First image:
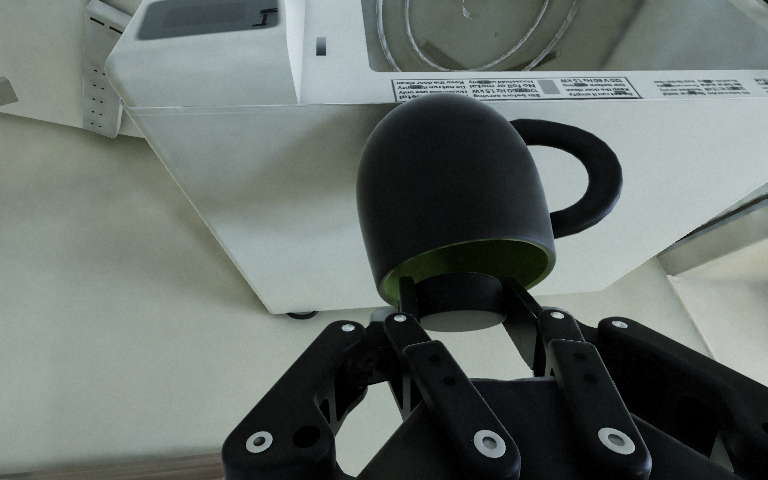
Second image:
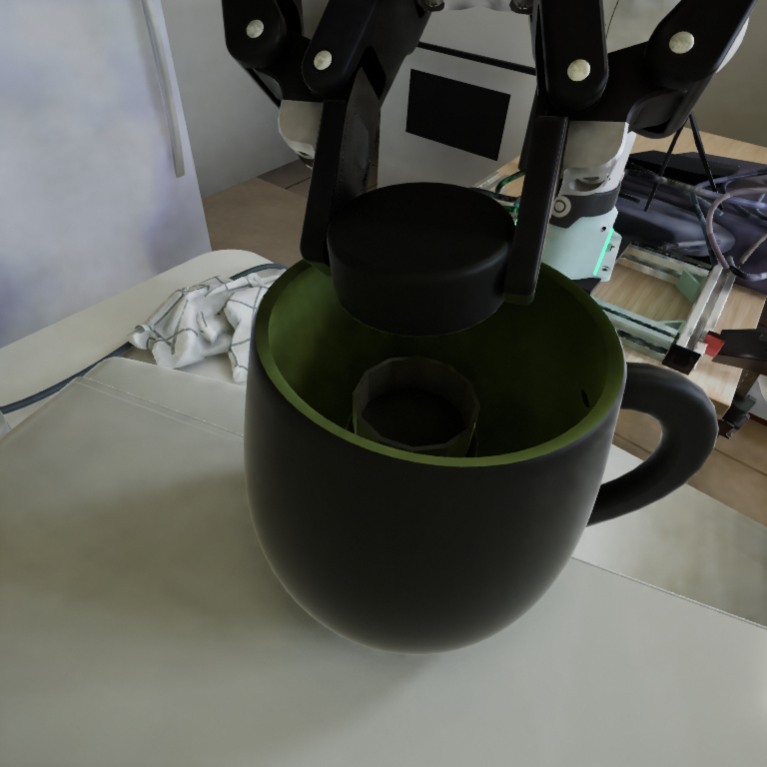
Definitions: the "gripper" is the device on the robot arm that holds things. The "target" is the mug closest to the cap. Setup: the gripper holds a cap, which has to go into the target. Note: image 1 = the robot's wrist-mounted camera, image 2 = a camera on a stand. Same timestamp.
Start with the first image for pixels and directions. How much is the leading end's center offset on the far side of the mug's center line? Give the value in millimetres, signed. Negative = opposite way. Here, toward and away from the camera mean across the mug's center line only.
-8
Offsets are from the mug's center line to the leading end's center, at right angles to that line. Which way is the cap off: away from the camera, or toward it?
toward
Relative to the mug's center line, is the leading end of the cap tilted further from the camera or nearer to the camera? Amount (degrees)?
1.7 degrees nearer
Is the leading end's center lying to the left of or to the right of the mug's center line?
Left
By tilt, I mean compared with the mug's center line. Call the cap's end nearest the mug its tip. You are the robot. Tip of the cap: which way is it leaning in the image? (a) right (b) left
a
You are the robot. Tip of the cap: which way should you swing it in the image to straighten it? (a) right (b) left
b
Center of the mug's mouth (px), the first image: (463, 282)
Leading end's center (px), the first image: (455, 287)
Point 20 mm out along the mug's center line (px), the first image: (472, 320)
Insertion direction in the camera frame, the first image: [-0.09, -0.85, 0.52]
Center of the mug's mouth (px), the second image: (437, 321)
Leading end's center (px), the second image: (420, 284)
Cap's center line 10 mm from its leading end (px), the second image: (420, 249)
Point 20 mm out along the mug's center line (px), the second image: (448, 248)
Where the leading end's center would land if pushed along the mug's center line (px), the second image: (418, 300)
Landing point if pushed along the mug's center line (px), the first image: (453, 278)
